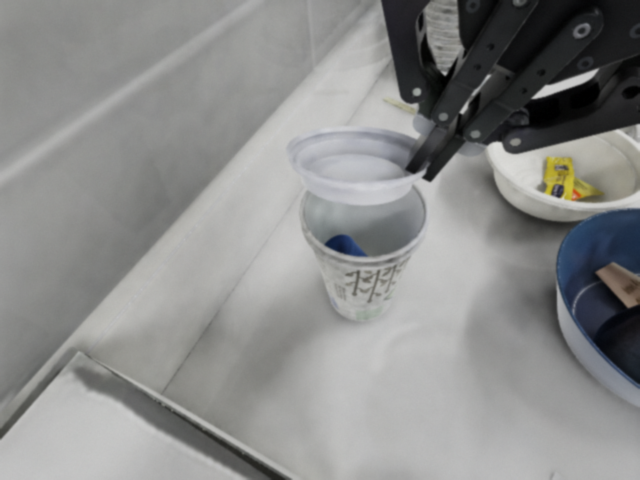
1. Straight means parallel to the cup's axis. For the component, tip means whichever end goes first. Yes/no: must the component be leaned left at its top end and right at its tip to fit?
yes
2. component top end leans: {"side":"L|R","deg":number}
{"side":"R","deg":3}
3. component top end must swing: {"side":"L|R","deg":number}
{"side":"L","deg":3}
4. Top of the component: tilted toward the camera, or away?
Away
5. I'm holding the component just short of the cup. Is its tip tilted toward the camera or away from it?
Toward the camera.
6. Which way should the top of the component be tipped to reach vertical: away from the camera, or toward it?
toward
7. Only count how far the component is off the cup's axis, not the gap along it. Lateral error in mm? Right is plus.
-5.5 mm
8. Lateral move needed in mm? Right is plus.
5.5 mm
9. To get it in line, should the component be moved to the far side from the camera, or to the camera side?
To the camera side, 8.2 mm.
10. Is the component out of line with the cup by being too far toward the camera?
No
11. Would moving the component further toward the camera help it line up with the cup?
Yes
